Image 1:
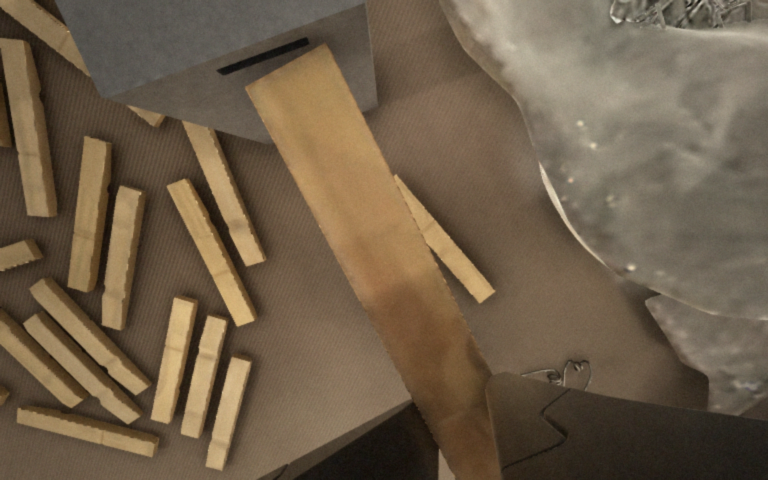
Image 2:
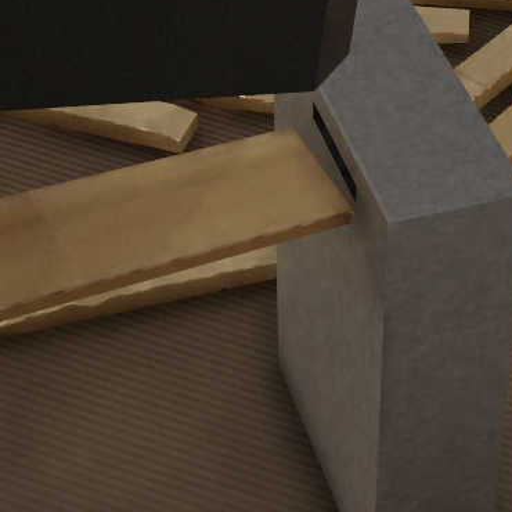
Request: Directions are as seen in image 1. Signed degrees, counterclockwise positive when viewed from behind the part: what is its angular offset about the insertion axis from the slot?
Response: -3

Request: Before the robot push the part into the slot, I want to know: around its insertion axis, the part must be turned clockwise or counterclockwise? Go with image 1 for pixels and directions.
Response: Counterclockwise

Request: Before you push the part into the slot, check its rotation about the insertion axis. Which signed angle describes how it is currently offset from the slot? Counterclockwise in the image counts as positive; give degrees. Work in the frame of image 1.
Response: -3°

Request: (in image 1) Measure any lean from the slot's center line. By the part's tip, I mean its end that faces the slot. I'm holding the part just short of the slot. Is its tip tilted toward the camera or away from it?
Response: Away from the camera.

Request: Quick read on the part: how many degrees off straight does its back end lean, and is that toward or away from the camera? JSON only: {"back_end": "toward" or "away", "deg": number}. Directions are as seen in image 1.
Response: {"back_end": "toward", "deg": 6}

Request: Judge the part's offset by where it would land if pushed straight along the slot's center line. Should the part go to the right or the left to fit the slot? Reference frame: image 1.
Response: It should go to the left.

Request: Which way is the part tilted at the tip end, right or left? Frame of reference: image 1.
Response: Left

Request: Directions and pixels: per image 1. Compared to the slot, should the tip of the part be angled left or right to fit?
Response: Right.

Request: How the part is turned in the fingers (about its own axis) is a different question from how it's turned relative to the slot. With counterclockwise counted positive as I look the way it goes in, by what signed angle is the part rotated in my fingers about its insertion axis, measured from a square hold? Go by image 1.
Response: -13°
